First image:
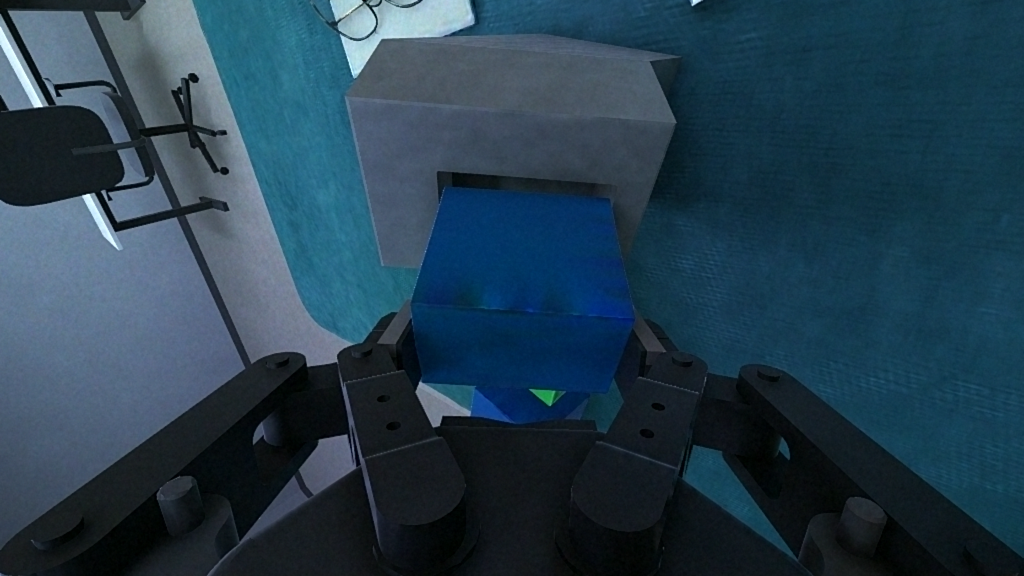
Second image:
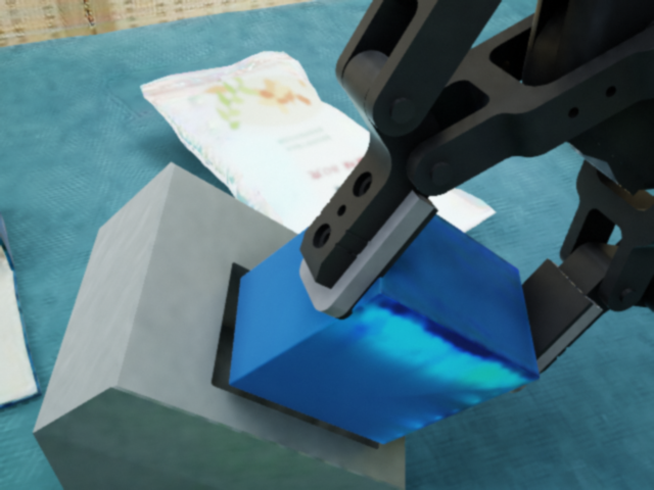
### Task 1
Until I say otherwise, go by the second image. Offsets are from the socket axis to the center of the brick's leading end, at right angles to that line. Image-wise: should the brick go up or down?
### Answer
Up

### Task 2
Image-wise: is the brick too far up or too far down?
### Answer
Too far down

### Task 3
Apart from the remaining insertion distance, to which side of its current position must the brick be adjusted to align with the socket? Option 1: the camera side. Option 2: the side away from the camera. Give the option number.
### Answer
2

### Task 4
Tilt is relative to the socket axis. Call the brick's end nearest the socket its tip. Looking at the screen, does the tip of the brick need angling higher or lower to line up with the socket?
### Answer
Higher

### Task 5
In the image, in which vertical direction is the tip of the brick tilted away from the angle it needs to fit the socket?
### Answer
Down

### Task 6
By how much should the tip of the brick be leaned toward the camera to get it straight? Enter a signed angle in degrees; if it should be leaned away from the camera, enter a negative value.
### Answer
-2°

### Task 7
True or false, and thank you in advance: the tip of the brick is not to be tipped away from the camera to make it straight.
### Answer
False
